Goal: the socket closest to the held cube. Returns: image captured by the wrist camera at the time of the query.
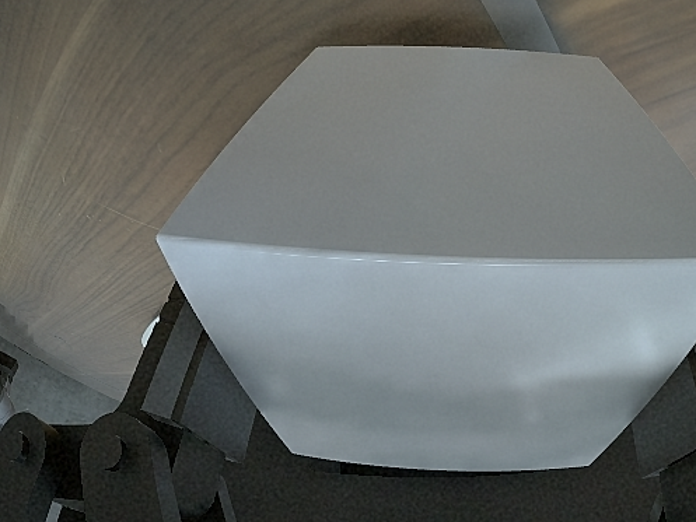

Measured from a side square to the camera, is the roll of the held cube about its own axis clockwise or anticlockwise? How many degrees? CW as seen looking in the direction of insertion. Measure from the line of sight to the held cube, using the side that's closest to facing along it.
Anticlockwise, 1°
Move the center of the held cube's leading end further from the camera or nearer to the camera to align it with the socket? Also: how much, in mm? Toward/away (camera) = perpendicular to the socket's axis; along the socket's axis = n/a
0 mm
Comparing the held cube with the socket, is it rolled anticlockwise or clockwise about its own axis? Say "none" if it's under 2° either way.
Clockwise
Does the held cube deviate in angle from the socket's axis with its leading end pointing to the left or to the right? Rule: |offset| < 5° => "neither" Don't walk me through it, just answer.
neither
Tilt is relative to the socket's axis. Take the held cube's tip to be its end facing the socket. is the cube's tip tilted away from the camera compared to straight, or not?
no
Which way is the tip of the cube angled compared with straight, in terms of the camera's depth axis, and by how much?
Toward the camera, 11°
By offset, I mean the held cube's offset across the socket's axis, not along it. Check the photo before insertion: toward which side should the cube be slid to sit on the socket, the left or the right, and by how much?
The left, 1 mm
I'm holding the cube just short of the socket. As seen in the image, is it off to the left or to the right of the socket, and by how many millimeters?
To the right, 1 mm
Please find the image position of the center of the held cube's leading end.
[445, 348]
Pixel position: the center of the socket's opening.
[441, 357]
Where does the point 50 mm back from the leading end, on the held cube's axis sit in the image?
[454, 188]
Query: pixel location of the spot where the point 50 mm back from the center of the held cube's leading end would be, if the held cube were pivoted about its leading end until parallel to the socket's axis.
[448, 230]
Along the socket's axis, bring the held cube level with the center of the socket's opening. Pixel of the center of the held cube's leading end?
[445, 358]
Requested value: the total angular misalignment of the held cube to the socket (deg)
11°
